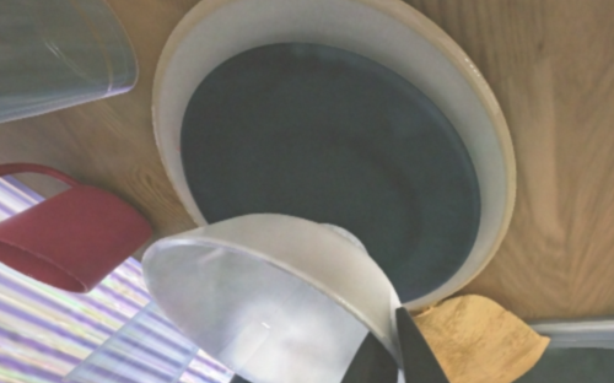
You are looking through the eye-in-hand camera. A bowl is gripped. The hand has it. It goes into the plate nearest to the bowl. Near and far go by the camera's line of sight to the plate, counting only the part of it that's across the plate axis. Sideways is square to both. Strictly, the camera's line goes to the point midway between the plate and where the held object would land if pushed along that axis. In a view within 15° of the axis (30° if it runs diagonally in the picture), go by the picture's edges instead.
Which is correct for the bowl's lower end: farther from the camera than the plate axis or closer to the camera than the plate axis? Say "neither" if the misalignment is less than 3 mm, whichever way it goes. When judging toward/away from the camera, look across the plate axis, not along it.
Farther
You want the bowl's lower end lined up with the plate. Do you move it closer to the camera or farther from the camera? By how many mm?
Closer, 17.8 mm
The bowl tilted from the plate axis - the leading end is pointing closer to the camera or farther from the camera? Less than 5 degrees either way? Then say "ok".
ok
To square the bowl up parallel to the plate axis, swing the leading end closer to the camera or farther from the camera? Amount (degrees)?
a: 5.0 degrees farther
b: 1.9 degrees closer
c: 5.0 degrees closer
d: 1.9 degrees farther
b
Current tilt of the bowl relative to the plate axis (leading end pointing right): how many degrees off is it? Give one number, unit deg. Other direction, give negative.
7.1
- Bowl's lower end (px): (333, 255)
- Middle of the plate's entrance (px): (327, 230)
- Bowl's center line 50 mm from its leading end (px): (302, 304)
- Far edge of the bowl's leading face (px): (322, 276)
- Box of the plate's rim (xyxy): [198, 73, 467, 305]
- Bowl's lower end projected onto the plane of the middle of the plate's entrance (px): (335, 250)
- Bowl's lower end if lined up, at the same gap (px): (325, 235)
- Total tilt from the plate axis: 7.3 degrees
